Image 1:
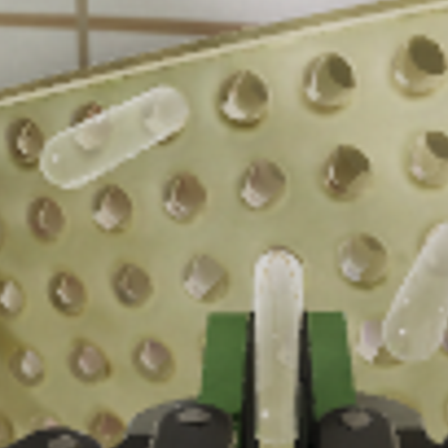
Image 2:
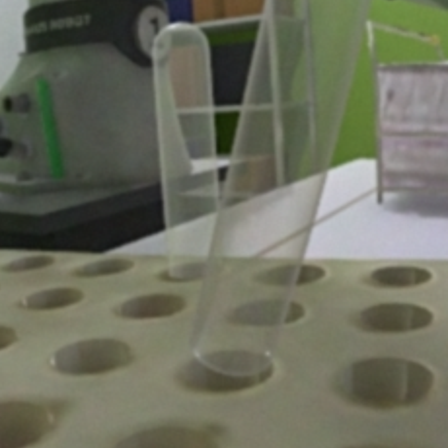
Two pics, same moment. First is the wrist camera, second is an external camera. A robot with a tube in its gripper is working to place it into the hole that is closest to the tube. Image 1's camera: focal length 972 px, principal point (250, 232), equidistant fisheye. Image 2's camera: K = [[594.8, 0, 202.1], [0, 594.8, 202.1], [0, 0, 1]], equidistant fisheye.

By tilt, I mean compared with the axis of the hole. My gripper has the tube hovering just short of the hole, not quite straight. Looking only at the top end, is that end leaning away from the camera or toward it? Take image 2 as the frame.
Toward the camera.

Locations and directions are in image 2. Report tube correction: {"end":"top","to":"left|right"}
{"end":"top","to":"left"}

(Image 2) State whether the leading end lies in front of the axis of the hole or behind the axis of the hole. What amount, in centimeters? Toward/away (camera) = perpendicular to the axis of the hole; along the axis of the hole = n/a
In front, 0.01 cm
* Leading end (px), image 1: (278, 272)
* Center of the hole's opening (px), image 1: (280, 268)
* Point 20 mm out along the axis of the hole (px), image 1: (252, 300)
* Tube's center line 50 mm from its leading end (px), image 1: (277, 370)
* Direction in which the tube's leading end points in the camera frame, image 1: [0.03, -0.34, 0.94]
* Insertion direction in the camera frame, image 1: [0.34, -0.33, 0.88]
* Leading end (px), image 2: (230, 351)
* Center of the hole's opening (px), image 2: (229, 369)
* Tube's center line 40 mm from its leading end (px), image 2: (307, 48)
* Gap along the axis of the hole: 0.27 cm
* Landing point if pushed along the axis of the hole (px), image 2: (231, 369)
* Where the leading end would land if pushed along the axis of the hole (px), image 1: (281, 268)
